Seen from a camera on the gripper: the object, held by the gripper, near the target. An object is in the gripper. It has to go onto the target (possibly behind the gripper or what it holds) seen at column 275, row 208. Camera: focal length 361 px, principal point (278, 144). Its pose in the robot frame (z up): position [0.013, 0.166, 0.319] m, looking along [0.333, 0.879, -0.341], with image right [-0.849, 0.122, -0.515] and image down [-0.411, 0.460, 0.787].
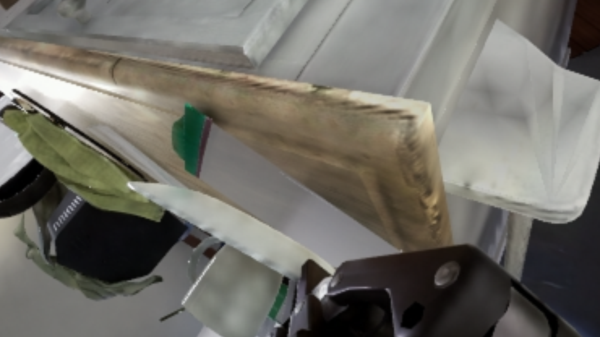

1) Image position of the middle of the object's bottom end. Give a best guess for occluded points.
(262, 228)
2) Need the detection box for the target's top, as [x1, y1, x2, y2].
[164, 90, 460, 293]
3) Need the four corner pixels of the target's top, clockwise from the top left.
(164, 90), (460, 293), (330, 267), (173, 162)
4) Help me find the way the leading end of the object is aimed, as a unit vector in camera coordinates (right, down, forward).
[0.47, -0.84, 0.28]
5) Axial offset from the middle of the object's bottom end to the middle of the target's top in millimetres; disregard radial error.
17.8 mm
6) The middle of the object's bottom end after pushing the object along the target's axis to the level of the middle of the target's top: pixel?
(276, 205)
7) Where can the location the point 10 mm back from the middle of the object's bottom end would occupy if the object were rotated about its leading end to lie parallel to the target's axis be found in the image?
(253, 242)
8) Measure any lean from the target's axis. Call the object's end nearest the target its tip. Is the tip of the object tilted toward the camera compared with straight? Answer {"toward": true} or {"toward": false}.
{"toward": true}
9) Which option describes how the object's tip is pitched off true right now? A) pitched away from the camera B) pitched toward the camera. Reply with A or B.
B
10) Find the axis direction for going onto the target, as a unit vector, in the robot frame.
[0.00, 0.00, -1.00]
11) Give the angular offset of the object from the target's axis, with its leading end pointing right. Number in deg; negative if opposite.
-3
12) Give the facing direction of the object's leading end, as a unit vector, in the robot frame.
[0.04, -0.08, -1.00]
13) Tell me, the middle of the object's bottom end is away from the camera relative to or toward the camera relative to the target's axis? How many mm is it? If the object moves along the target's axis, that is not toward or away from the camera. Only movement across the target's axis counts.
Unclear from this view: somewhere between 15.0 mm toward and 9.0 mm away. I'd look again from closer, or from another side.
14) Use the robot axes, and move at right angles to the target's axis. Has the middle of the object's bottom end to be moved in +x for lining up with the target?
yes
